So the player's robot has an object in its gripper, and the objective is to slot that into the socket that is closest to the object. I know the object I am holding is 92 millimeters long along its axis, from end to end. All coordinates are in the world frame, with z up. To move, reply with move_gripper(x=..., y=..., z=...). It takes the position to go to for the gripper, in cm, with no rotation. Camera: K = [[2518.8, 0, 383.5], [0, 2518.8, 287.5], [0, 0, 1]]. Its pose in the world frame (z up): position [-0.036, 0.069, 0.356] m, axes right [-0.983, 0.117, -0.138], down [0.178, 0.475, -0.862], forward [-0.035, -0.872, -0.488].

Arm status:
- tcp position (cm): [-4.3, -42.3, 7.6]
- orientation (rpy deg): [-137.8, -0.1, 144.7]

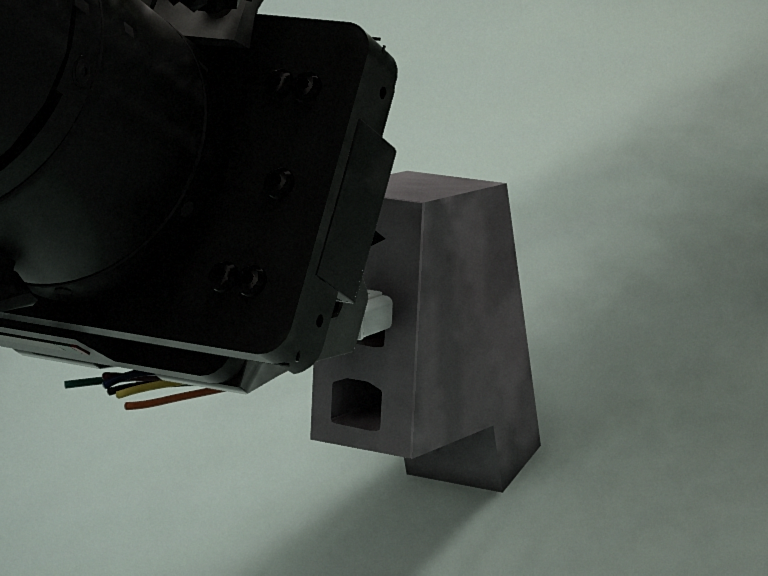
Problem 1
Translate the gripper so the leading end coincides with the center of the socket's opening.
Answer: move_gripper(x=-4.0, y=-42.4, z=7.3)
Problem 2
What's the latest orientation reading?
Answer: [-137.8, -0.1, 144.7]
